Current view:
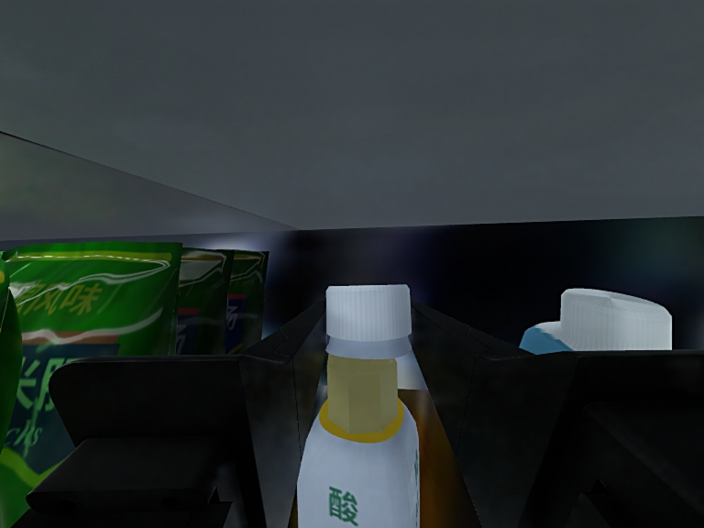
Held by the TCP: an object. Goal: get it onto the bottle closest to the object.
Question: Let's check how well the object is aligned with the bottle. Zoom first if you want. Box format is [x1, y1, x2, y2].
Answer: [270, 240, 430, 400]
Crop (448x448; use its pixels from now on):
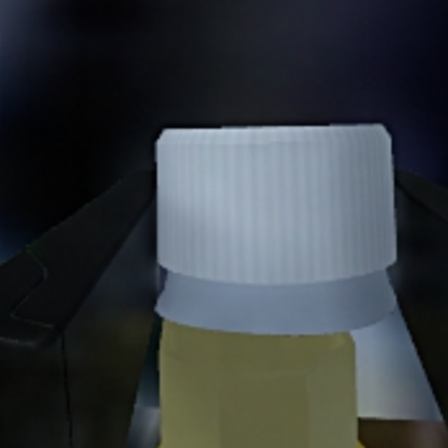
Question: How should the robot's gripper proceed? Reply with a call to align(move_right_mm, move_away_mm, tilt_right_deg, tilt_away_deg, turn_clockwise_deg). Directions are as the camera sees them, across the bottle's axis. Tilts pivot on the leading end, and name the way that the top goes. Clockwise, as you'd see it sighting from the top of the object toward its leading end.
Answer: align(-3.5, 0.3, 0, -8, 0)
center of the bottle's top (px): (255, 329)
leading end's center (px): (277, 297)
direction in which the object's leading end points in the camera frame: [0.02, 1.00, -0.09]
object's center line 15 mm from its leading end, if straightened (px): (275, 201)
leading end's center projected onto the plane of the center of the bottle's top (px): (277, 330)
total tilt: 7.6°
